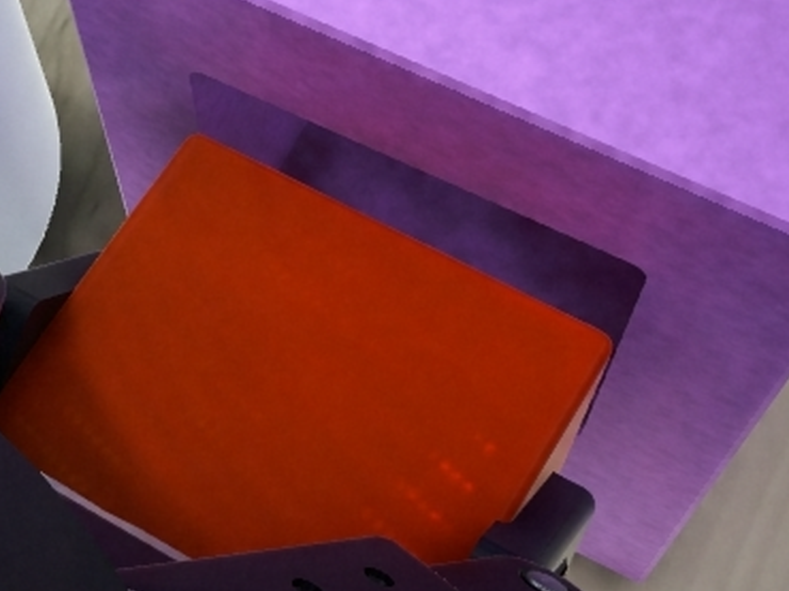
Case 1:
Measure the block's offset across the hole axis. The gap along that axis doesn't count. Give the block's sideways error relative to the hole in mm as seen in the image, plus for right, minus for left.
+1.9 mm
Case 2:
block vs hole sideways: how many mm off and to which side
1.9 mm, right
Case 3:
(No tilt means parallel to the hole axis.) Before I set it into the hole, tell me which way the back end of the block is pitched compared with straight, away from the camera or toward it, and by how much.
Toward the camera by 6°
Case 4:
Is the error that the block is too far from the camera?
Yes
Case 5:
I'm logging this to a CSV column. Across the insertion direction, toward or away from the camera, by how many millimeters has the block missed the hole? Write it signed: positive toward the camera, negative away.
-1.9
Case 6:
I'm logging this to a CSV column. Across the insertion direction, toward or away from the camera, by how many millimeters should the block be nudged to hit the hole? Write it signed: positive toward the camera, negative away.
1.9
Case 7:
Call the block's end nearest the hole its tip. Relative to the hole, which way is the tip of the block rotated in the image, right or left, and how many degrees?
Right, 3 degrees
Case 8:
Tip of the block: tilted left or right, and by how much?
Right by 3°
